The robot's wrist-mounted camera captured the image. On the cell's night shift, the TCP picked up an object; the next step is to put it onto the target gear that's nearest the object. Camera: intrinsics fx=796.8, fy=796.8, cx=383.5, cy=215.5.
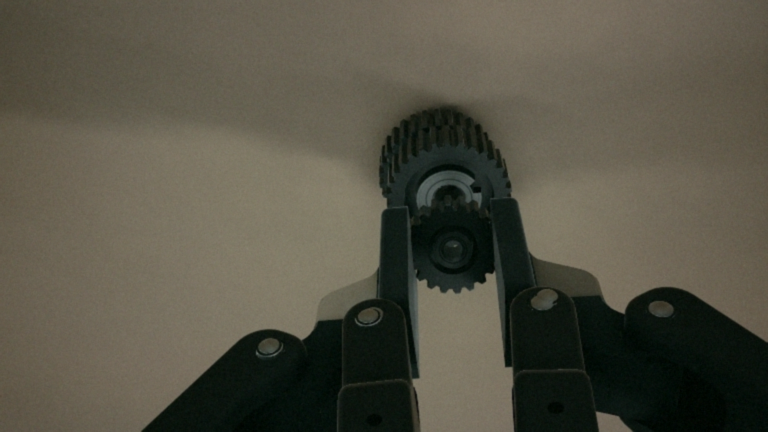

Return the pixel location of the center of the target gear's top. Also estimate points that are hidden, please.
x=448, y=199

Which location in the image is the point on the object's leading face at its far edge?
x=455, y=281

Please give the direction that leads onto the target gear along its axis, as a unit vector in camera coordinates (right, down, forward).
[0.02, -0.53, 0.85]

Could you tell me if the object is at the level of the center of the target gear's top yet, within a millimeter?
No

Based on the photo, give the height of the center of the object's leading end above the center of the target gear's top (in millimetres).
13.4

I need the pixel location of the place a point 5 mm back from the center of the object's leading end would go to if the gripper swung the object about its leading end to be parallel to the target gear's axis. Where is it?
x=453, y=250

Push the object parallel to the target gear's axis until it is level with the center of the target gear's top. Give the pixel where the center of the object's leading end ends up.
x=449, y=210

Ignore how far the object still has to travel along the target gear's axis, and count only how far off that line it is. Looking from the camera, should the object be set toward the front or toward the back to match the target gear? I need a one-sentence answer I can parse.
It should be set toward the front.

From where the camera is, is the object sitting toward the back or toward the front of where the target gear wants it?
back

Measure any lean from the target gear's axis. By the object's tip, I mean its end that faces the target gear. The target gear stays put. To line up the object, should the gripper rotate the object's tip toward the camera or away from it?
Rotate the tip 17° toward the camera.

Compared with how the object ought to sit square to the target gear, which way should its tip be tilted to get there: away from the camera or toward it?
Toward it

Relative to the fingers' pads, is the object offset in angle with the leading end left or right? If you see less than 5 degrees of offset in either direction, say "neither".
neither
